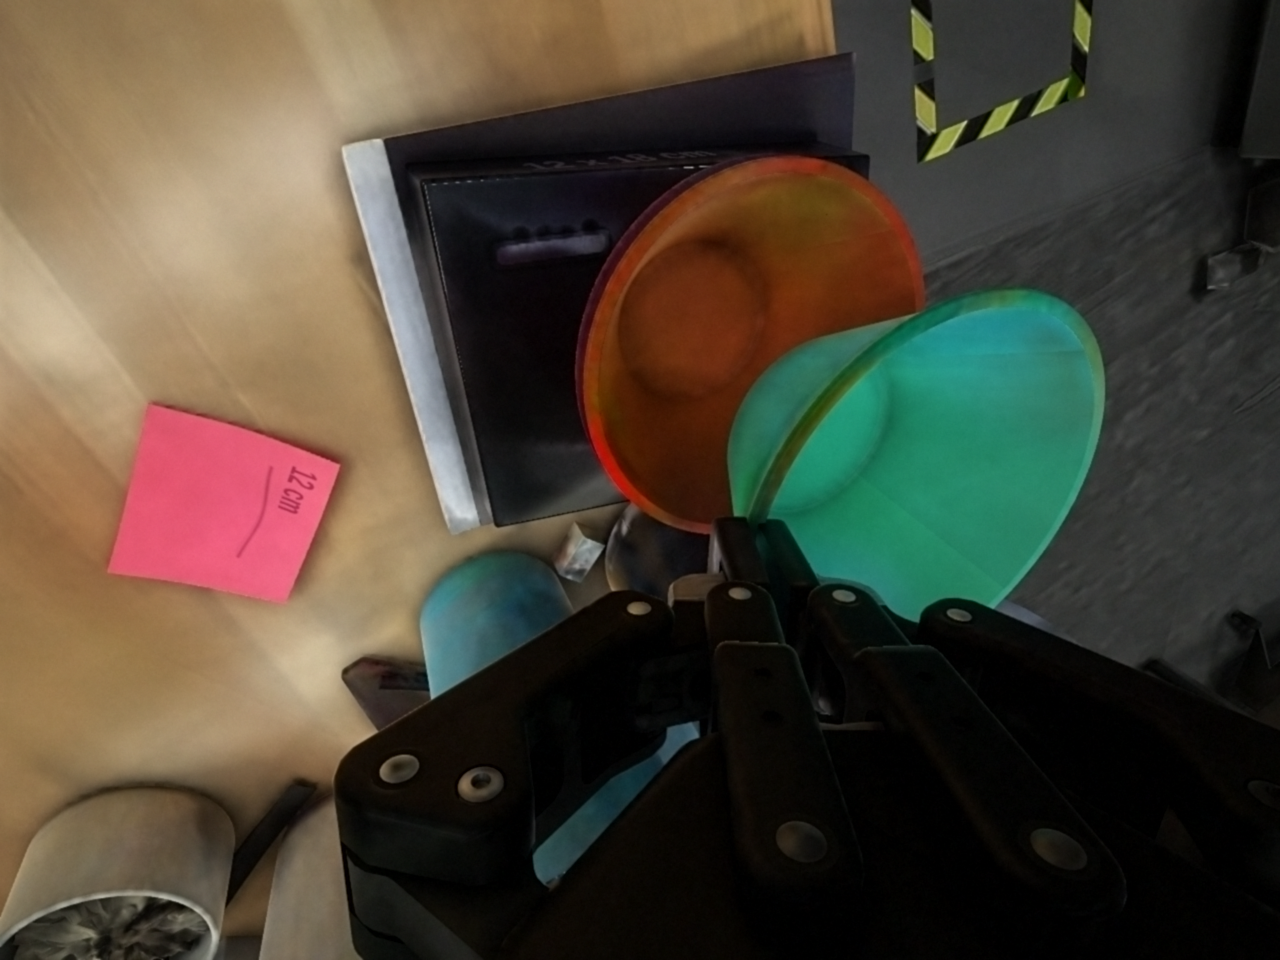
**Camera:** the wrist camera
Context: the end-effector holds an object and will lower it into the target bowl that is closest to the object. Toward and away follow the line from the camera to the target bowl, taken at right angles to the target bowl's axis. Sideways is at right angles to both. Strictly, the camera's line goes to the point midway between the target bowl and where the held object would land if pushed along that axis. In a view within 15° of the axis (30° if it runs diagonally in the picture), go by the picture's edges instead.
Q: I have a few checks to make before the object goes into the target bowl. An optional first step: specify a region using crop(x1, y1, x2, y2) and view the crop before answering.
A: crop(420, 30, 1150, 760)
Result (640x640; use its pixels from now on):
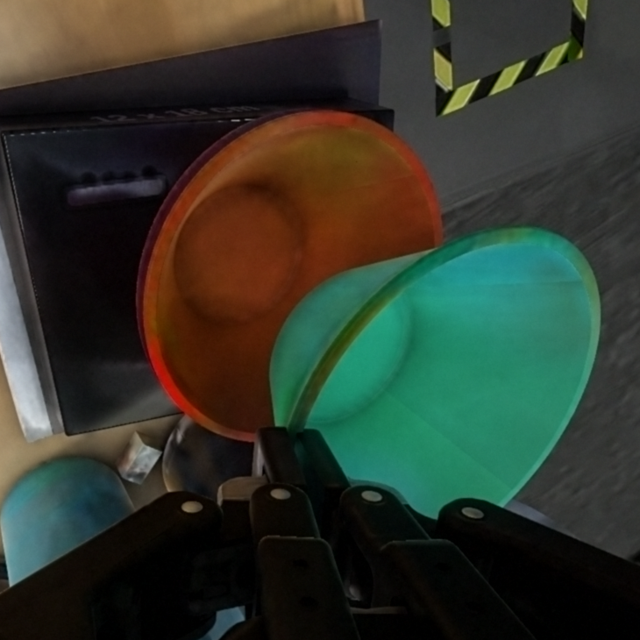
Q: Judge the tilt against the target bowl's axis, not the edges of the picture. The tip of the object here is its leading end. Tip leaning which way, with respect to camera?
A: Toward the camera.
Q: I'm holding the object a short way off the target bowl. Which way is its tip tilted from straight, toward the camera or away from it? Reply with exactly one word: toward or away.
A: toward
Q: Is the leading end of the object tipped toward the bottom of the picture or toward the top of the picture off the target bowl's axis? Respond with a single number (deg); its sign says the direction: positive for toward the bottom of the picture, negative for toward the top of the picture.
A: -1
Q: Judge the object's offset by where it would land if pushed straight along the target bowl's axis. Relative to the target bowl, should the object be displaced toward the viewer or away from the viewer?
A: Toward the viewer
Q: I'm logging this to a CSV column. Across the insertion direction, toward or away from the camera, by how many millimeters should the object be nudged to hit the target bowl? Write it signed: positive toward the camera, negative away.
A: 24.2
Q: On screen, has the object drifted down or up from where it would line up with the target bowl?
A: Down
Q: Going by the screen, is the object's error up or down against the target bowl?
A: The error is down on the screen.
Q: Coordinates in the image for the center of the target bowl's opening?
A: (305, 296)
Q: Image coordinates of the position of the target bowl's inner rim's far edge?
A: (398, 356)
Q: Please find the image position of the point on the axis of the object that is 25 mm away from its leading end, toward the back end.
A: (383, 378)
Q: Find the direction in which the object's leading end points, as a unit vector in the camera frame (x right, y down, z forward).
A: [-0.41, -0.47, 0.78]
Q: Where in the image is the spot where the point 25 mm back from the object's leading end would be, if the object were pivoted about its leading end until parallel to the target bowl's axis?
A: (381, 375)
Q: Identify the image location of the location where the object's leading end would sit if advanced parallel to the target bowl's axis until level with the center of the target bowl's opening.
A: (334, 344)
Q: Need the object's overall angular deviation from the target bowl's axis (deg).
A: 4
